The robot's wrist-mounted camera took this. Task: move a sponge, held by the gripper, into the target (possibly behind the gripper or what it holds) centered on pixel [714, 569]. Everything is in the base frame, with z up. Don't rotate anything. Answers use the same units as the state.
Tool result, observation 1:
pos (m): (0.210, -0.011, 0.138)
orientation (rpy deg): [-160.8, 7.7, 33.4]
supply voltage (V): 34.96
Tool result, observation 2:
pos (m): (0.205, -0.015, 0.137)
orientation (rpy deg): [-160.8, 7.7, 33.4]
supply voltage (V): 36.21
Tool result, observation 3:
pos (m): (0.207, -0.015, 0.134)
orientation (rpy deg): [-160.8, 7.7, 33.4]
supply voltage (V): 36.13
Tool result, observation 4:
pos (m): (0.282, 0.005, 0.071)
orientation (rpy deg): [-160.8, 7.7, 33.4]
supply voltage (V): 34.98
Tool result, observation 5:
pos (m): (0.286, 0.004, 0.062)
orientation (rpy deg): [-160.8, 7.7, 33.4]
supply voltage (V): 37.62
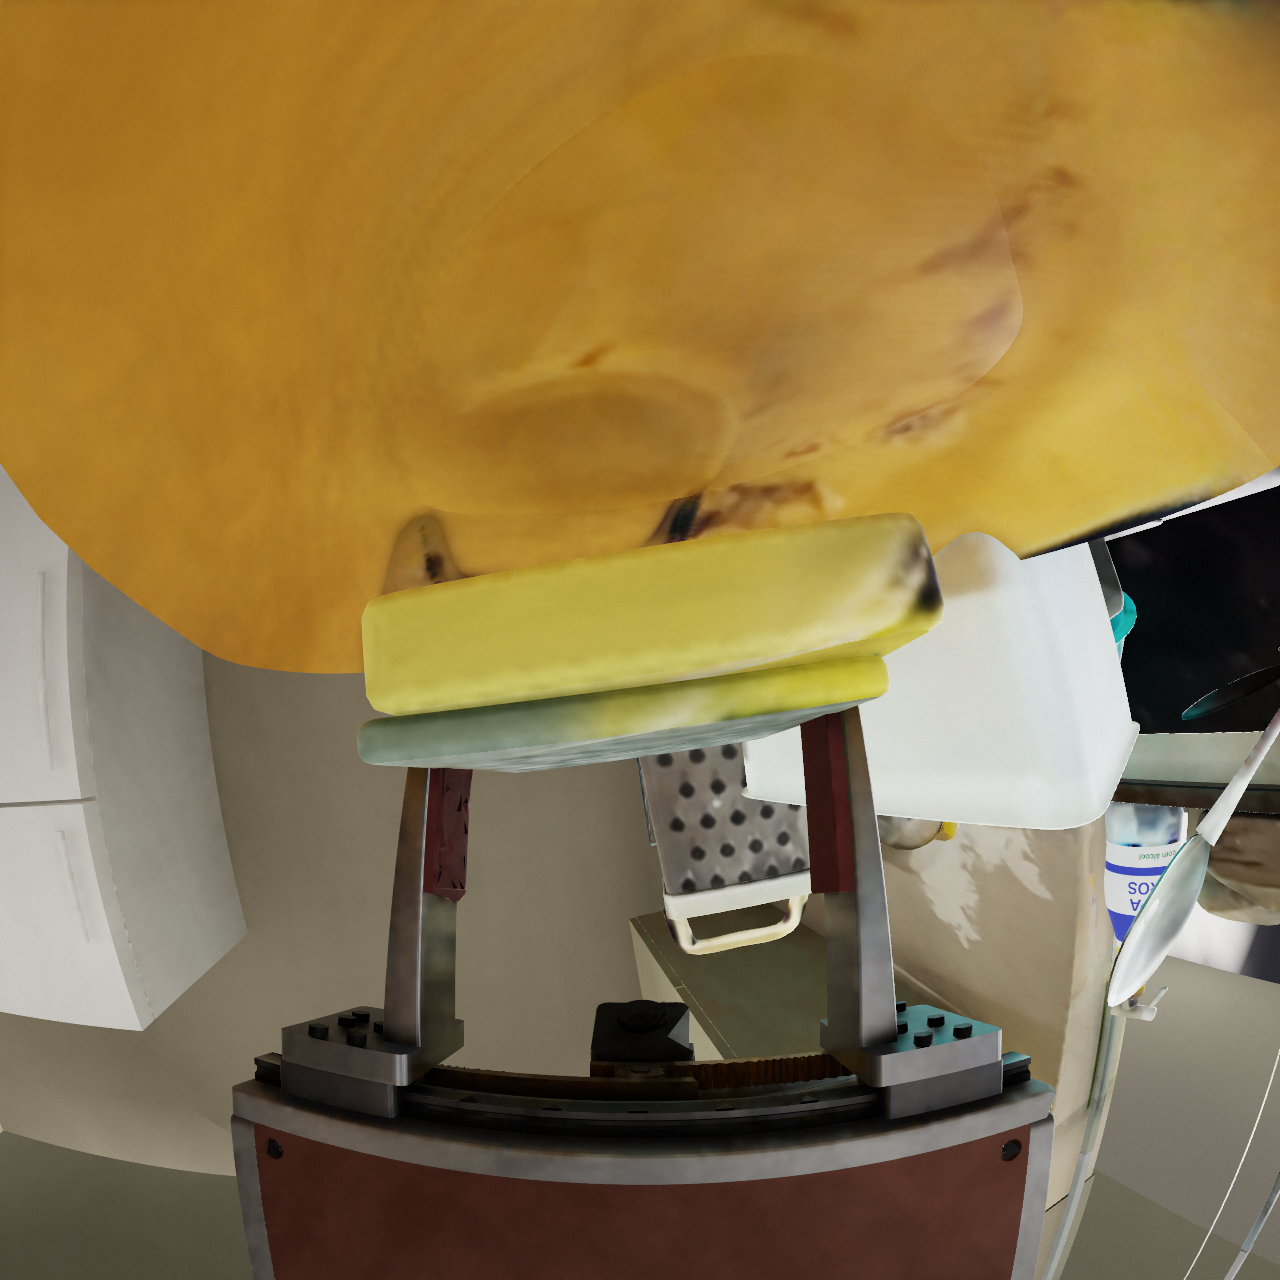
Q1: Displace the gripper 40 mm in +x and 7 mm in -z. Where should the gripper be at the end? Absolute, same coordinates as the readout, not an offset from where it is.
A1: (0.326, 0.004, 0.055)

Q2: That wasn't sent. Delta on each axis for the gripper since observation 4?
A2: (0.004, -0.001, -0.009)

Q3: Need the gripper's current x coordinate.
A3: 0.286
